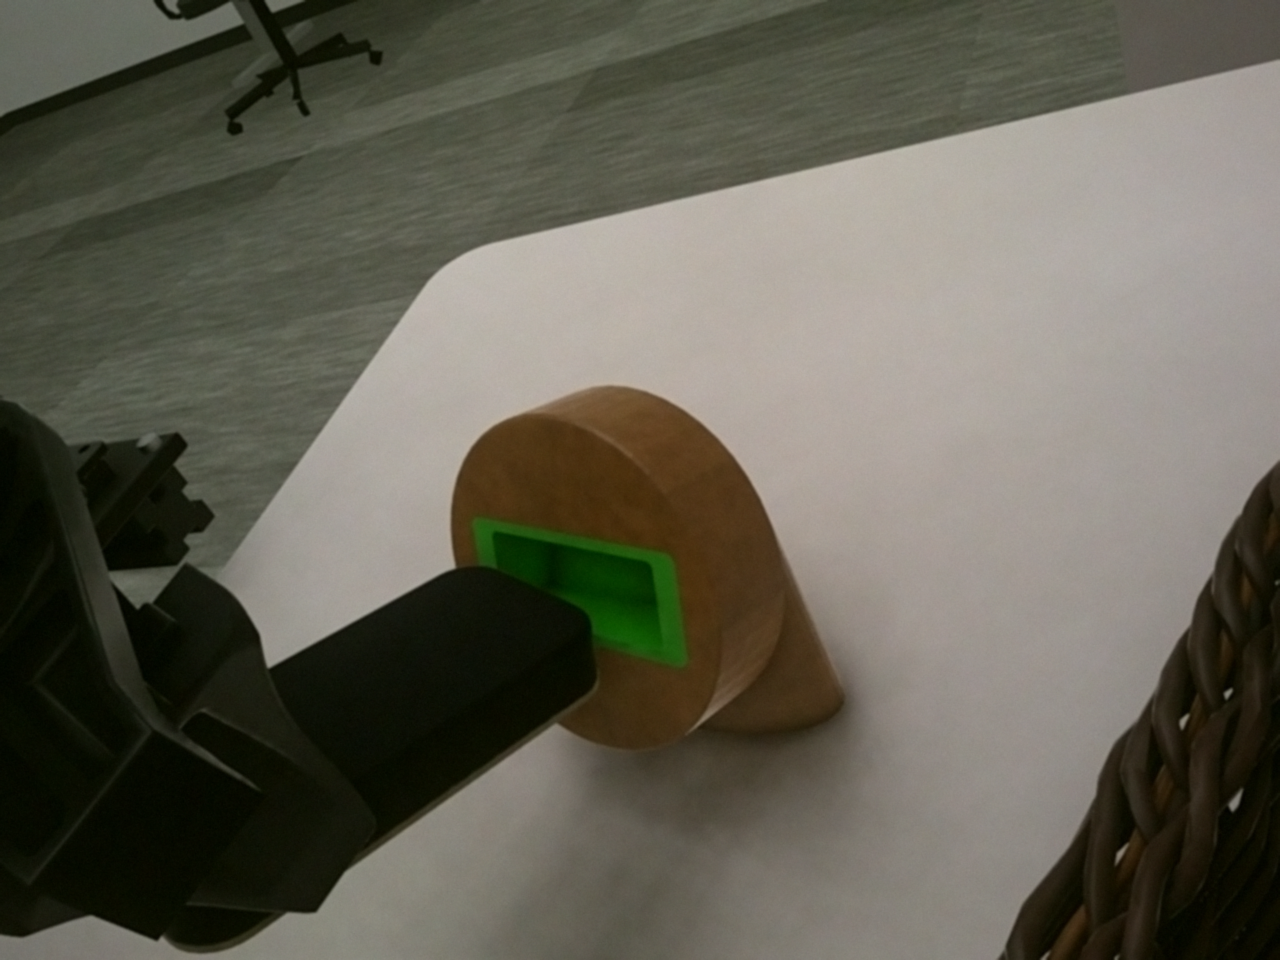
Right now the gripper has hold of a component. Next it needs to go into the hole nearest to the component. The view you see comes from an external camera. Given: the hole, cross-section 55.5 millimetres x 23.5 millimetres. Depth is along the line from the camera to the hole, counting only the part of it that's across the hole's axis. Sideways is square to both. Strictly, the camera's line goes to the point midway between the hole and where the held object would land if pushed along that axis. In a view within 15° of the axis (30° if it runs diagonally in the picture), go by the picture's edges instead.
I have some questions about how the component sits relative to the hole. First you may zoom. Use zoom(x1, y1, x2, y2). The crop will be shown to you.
zoom(110, 360, 710, 960)
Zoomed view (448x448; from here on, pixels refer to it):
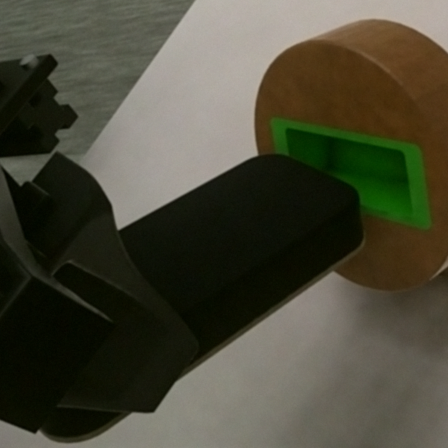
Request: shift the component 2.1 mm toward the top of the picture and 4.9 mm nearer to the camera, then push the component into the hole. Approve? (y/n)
No. Tilt the component's tail end 6° nearer to the camera, pivoting on its leading end. Roll it 8° anticlockwise, as seen from its tail end. Then make that move, and push it straight in.
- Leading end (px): (323, 190)
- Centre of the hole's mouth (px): (345, 170)
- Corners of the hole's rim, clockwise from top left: (283, 126), (405, 151), (413, 218), (294, 187)
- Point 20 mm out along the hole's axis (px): (304, 194)
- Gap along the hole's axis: 8.6 mm
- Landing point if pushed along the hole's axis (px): (340, 180)
